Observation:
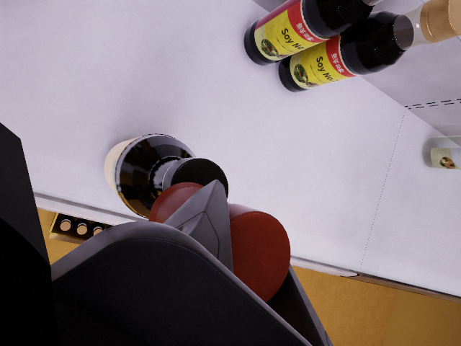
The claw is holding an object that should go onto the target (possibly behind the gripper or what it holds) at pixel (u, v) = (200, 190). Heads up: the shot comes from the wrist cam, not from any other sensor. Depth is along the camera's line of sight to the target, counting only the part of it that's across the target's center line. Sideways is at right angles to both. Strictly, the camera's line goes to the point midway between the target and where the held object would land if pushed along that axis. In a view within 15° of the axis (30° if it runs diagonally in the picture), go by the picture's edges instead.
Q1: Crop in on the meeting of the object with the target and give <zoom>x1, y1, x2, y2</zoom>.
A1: <zoom>40, 110, 260, 330</zoom>
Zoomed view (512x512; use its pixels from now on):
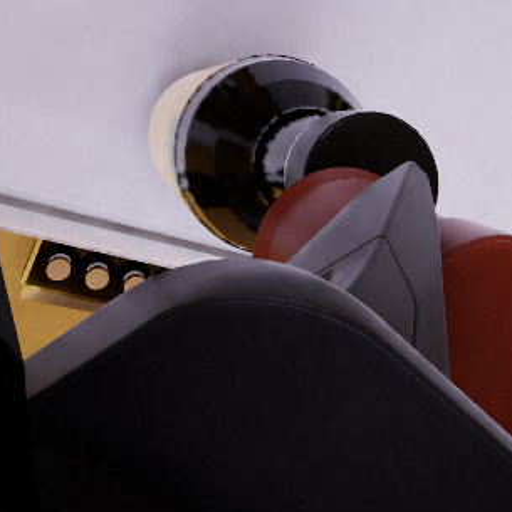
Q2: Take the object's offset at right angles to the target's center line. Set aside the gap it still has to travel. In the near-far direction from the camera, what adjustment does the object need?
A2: Move it farther from the camera.
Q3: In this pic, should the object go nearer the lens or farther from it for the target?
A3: Farther
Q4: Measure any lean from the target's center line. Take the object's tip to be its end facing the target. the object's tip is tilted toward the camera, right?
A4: yes
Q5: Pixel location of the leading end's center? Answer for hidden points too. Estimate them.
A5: (342, 258)
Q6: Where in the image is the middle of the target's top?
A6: (374, 186)
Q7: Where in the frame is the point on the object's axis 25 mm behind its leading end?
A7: (394, 292)
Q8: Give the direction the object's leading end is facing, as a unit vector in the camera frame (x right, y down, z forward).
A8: [-0.50, -0.10, 0.86]
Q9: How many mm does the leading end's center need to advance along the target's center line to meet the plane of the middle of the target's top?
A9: 8 mm
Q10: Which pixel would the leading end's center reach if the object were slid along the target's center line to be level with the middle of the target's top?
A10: (330, 250)
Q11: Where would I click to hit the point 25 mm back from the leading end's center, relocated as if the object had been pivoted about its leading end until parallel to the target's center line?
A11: (387, 289)
